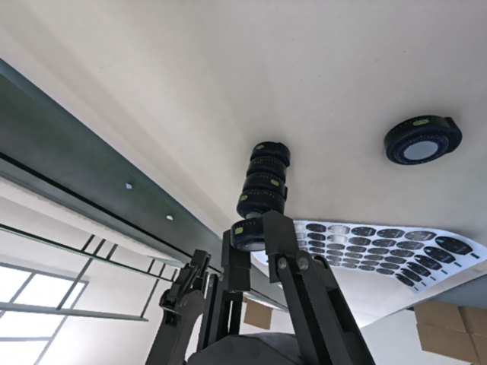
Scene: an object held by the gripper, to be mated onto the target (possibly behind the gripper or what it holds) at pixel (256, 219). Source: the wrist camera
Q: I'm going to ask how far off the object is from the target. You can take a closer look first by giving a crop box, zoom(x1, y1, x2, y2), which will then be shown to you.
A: zoom(210, 170, 310, 270)
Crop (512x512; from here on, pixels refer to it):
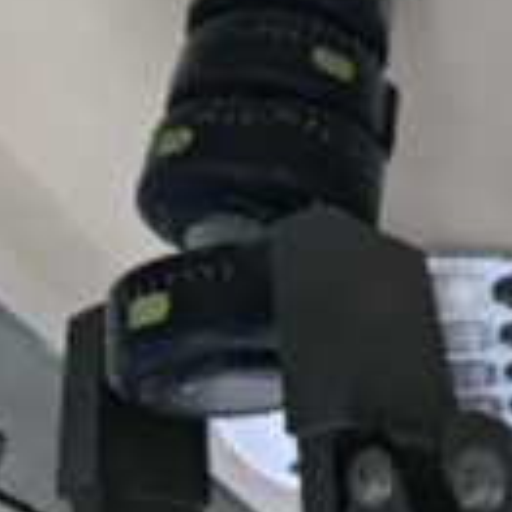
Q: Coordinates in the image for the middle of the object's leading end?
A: (235, 288)
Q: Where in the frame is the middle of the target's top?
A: (240, 254)
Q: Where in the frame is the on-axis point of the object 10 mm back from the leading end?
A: (243, 374)
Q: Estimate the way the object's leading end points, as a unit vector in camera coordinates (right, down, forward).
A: [-0.05, -0.83, 0.56]
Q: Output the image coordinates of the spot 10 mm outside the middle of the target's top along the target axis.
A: (224, 333)
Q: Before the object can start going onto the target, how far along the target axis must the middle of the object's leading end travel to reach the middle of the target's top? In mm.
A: 5.1 mm
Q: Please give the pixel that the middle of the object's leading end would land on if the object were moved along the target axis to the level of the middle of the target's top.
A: (243, 249)
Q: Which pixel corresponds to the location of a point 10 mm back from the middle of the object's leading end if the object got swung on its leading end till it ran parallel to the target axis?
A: (218, 371)
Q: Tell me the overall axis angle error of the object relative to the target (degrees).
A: 16°
